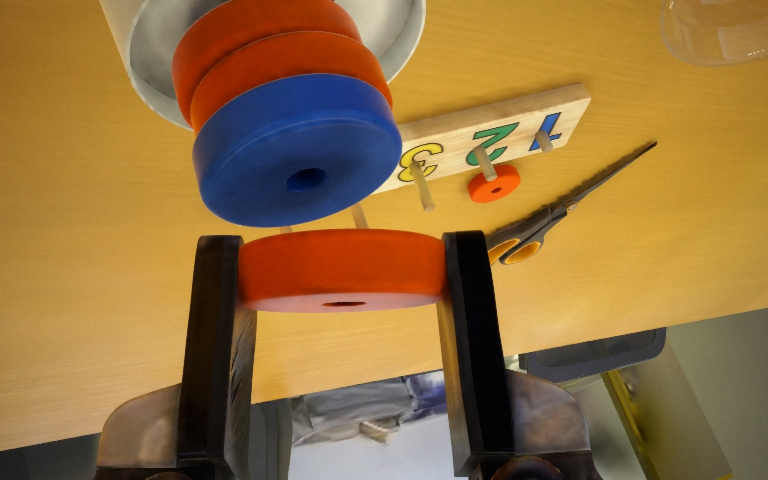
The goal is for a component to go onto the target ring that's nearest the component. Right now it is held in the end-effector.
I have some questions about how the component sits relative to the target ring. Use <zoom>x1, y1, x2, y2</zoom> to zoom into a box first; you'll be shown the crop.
<zoom>40, 0, 490, 450</zoom>
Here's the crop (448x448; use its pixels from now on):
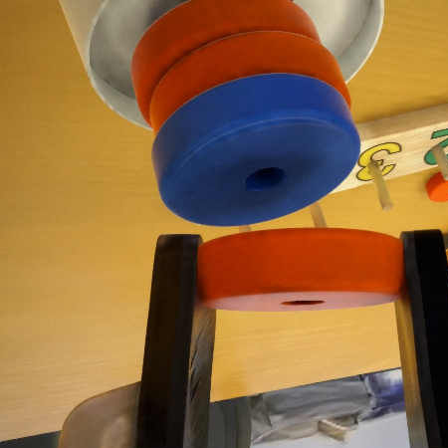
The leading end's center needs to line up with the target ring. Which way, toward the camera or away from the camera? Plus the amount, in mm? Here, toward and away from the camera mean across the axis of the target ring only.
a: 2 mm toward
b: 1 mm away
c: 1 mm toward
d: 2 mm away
a
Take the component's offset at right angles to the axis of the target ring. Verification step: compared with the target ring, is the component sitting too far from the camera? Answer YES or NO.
YES
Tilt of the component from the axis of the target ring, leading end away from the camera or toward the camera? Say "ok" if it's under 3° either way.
Toward
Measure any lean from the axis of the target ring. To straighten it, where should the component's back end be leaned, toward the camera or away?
It should be leaned toward the camera.
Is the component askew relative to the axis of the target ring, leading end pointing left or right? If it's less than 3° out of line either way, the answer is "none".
Right
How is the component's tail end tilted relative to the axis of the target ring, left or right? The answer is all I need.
Left
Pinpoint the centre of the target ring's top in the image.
[265, 179]
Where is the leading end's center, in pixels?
[301, 246]
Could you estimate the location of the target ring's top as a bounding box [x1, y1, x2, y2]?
[164, 118, 362, 229]
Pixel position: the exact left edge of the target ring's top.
[166, 210]
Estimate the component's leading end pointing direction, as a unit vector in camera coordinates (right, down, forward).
[-0.04, -0.98, 0.18]
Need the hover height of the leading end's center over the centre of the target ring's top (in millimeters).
14 mm
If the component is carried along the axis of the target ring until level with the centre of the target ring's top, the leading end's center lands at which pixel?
[279, 180]
